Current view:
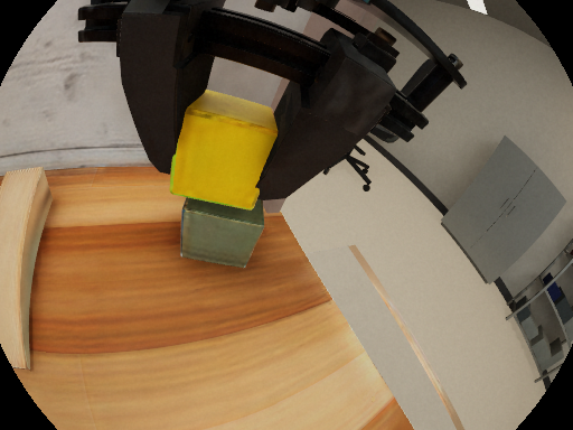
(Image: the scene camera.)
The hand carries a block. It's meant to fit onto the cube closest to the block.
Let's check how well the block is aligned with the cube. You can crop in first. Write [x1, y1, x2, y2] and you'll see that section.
[90, 50, 290, 250]
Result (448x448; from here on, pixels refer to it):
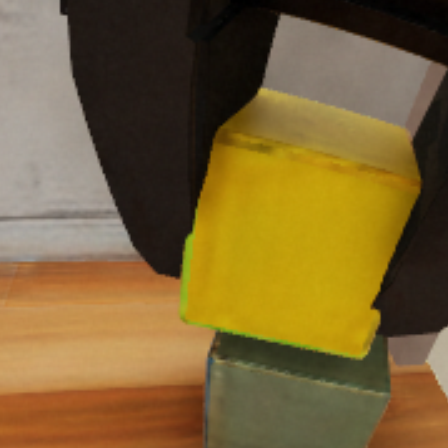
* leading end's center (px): (281, 289)
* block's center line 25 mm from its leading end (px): (320, 149)
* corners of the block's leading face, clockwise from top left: (217, 232), (360, 265), (365, 364), (175, 326)
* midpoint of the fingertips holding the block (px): (294, 242)
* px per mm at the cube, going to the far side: 3.5
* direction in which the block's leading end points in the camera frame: [-0.38, 0.71, 0.59]
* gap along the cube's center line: 5 mm
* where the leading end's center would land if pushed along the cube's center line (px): (276, 311)
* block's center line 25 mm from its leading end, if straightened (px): (317, 150)
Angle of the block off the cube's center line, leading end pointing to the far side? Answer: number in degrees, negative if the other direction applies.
-1.0
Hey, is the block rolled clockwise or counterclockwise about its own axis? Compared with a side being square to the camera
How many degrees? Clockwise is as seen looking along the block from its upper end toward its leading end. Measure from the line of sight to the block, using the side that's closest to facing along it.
counterclockwise, 1.6 degrees
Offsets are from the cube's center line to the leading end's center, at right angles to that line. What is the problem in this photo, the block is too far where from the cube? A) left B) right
A
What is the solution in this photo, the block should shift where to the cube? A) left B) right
B
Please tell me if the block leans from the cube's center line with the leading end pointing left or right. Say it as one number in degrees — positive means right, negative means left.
-0.8
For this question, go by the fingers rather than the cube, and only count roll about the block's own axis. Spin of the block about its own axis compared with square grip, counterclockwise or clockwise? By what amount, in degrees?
counterclockwise, 2.5 degrees
